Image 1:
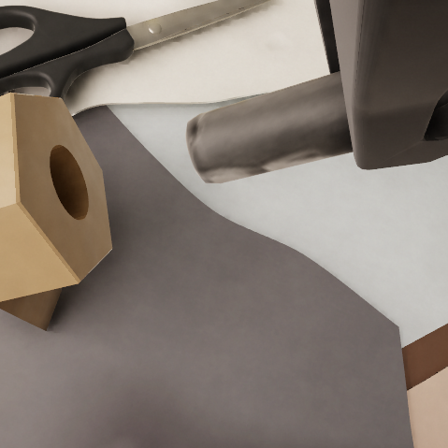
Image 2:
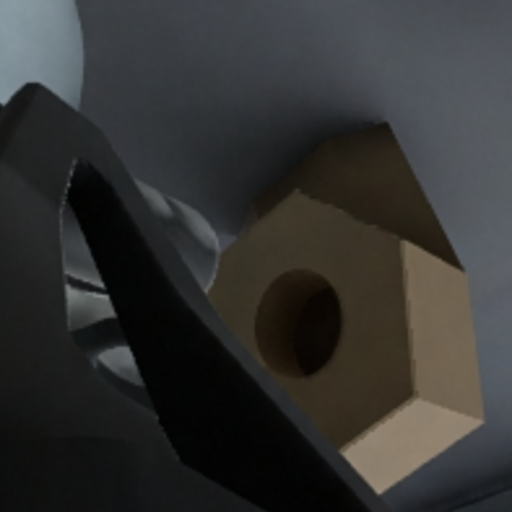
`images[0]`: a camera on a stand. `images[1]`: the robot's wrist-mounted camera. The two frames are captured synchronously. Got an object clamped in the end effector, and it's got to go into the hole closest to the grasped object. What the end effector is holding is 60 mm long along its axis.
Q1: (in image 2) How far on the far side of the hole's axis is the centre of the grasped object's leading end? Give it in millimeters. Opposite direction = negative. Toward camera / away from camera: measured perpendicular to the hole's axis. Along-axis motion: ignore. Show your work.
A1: Image 2: leading end at (187, 264), hole at (296, 321)
Image 1: leading end at (191, 153), hole at (70, 182)
Let g be the gap along the axis, d the offset away from image 2's camera, and s the offset downward in image 2
s ≈ -2.2 mm
In image 2 it looks 18.9 mm out along the axis: 0.57 g + 0.82 d + 0.01 s = 18.9
In image 1 it looks 28.5 mm out along the axis: 0.91 g + 0.4 d - 0.07 s = 28.5
Solving: g = 30.2 mm, d = 2.0 mm
=> +2.0

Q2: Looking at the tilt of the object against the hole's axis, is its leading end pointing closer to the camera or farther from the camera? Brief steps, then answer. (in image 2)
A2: Leading end at (187, 264)
30 mm back along its center line: (63, 210)
If it were straight, that would be at (54, 210)
The difference has a component of 8.0 px closer to the camera
At about 4.35 px/mm, that's 8.0 / 4.35 = 1.8 mm
Its tail end leans asin(1.8 / 30) = 3° that way, so its leading end points farther from the camera
=> Farther
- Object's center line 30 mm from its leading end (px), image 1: (330, 114)
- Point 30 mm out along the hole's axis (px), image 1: (187, 146)
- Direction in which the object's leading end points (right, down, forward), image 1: [-0.92, 0.21, 0.34]
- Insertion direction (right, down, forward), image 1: [-0.93, 0.25, 0.29]
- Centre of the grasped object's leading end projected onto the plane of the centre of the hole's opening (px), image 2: (292, 306)
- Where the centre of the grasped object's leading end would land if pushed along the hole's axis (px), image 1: (76, 188)

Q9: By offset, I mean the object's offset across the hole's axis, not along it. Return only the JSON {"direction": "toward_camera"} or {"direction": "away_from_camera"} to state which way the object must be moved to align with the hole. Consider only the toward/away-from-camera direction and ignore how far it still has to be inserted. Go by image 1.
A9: {"direction": "toward_camera"}
